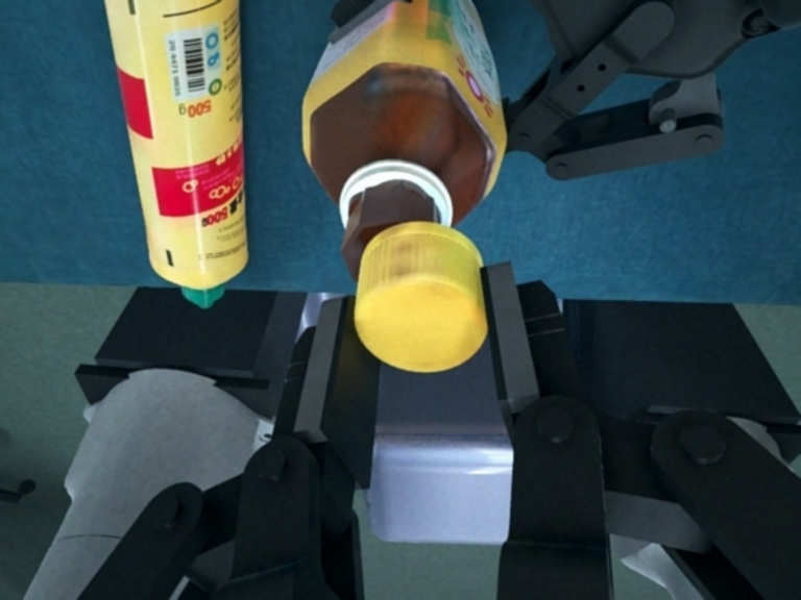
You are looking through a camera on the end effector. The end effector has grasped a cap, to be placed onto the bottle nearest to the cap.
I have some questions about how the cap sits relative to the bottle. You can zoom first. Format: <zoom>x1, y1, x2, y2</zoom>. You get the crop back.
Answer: <zoom>280, 130, 570, 420</zoom>
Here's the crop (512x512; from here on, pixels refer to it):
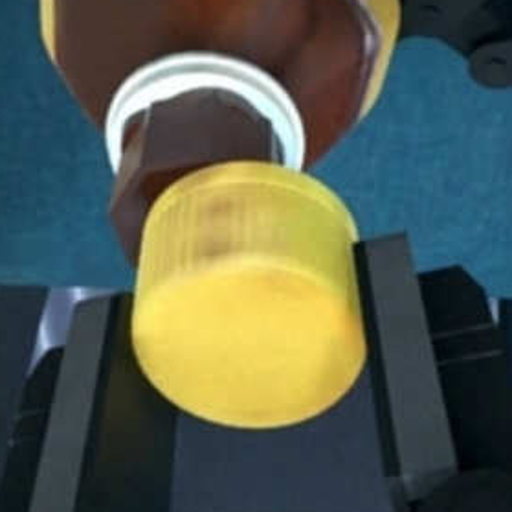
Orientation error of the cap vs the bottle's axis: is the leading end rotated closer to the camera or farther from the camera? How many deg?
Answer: 0 deg
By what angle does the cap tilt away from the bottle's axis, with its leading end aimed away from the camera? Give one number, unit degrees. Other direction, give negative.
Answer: 0
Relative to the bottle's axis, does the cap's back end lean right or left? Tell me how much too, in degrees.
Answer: 0 deg
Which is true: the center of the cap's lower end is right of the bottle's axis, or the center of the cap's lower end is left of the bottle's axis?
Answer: Right
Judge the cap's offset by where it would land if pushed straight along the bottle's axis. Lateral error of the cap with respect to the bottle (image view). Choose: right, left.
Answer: Right
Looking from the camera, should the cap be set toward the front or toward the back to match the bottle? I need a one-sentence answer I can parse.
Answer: It should be set toward the front.
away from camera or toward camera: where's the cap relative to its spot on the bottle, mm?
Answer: away from camera, 2 mm
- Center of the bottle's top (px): x=197, y=226
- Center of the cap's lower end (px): x=248, y=252
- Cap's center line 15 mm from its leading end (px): x=246, y=330
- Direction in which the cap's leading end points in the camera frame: [0.04, -0.68, 0.74]
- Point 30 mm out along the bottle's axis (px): x=182, y=388
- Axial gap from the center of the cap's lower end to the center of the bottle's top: 3 mm
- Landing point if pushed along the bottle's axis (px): x=248, y=237
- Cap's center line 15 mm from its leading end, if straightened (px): x=246, y=329
